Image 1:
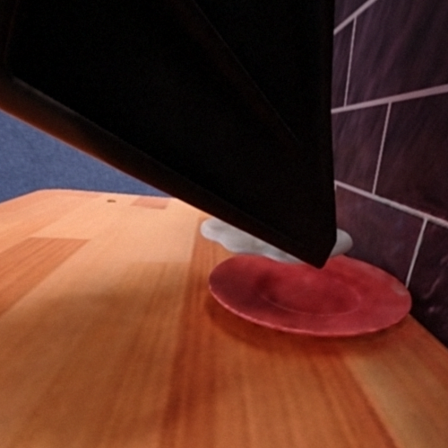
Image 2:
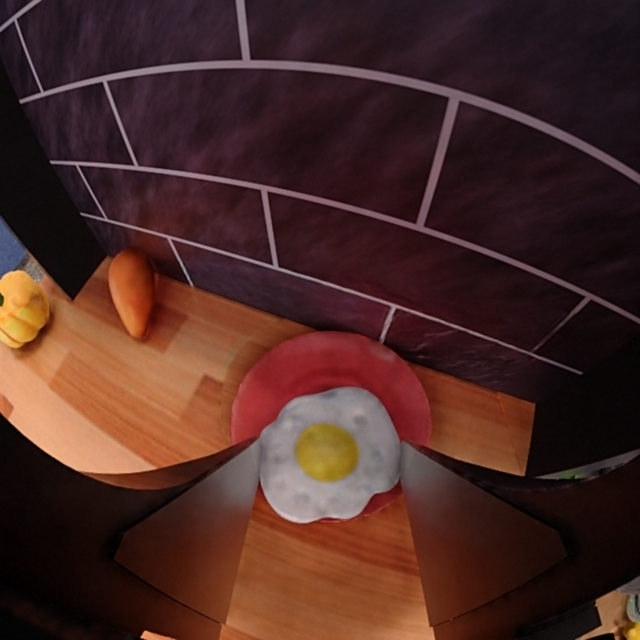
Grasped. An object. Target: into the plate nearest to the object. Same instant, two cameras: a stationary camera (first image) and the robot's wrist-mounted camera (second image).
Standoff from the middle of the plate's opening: 19.4 mm
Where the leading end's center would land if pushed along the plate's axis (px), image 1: (278, 284)
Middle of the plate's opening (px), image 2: (334, 421)
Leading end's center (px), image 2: (328, 454)
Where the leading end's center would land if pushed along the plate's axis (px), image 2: (327, 459)
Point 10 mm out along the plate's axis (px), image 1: (316, 261)
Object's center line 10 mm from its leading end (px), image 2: (328, 451)
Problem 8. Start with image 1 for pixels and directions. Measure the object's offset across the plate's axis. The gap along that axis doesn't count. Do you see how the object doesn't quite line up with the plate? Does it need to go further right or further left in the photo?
It needs to go further right.
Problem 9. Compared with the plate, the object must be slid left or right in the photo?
Right
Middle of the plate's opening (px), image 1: (314, 281)
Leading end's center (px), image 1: (279, 241)
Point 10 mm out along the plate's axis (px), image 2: (335, 416)
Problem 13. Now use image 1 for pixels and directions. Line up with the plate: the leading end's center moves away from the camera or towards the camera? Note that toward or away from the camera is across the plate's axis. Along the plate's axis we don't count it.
Away
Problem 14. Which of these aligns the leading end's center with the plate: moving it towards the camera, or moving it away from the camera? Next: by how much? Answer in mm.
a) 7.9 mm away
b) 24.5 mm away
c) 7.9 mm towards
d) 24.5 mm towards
a
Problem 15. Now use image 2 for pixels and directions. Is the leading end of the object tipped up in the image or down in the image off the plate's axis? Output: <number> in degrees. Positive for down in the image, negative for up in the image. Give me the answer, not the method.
-1
